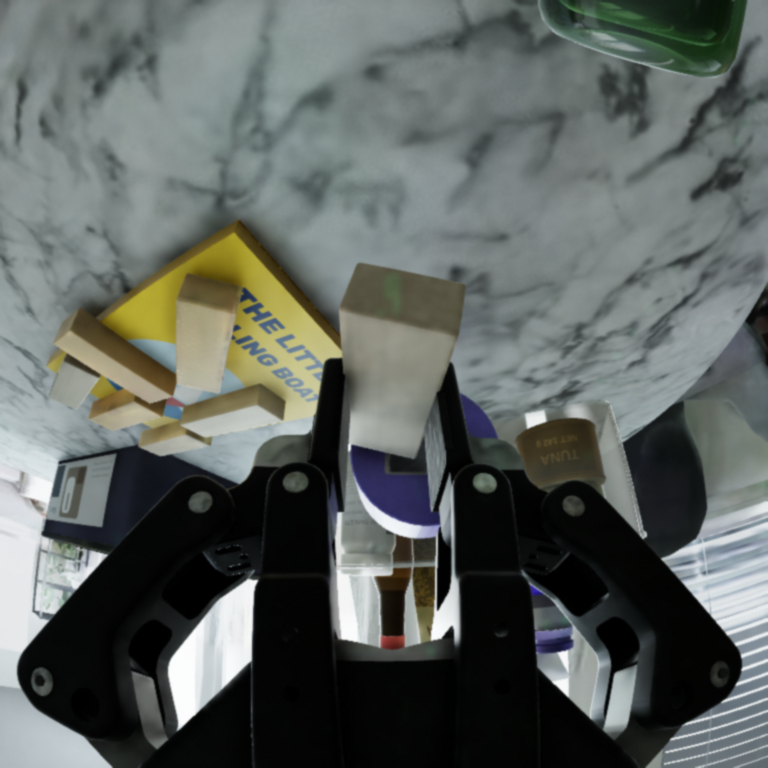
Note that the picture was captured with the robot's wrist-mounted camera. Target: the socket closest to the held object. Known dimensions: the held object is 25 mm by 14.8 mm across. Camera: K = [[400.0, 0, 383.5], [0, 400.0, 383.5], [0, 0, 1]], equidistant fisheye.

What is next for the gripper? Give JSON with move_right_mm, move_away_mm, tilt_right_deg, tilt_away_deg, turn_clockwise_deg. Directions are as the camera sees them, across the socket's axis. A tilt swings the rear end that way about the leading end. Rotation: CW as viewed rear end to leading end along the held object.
{"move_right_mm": 15.5, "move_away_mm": -3.8, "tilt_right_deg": -3, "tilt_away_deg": -1, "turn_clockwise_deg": -12}

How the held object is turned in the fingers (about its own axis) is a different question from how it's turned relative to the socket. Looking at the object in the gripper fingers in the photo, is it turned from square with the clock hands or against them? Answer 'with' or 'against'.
with
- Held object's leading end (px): (386, 433)
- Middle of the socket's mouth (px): (426, 449)
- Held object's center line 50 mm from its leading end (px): (396, 359)
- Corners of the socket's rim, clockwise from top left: (389, 427), (462, 428), (464, 472), (388, 471)
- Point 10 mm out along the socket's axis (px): (429, 440)
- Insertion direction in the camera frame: [0.01, 0.49, 0.87]
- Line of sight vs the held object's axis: 23°
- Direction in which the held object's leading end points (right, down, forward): [-0.05, 0.50, 0.87]
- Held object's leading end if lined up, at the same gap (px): (427, 448)
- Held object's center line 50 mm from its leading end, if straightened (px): (385, 360)
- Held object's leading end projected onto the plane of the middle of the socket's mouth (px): (386, 435)
